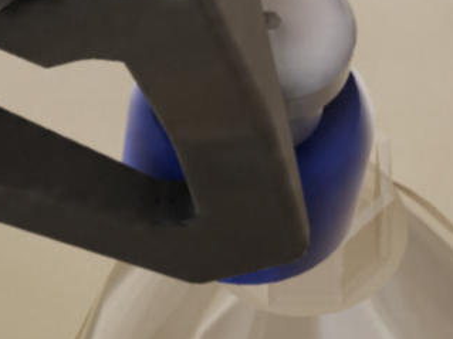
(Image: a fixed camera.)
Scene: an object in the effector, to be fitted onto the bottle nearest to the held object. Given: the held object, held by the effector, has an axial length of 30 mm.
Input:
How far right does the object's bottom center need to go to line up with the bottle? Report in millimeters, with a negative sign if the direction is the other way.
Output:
6.9
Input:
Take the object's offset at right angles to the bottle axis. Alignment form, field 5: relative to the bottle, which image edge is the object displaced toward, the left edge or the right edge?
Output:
Left edge
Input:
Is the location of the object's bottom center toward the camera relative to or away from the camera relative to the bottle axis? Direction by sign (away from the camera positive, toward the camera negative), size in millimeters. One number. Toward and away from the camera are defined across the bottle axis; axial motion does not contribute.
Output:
-4.1
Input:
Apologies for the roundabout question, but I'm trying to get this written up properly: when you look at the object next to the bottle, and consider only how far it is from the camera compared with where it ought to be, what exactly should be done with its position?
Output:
Move it farther from the camera
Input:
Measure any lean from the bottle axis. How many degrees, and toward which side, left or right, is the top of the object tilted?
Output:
5 degrees, right
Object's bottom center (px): (240, 182)
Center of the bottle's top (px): (303, 170)
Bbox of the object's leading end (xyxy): [120, 84, 358, 284]
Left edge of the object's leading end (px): (119, 173)
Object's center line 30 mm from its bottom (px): (269, 20)
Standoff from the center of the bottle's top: 3.3 mm
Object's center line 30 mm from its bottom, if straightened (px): (241, 18)
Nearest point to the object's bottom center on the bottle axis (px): (303, 153)
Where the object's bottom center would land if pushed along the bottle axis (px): (239, 199)
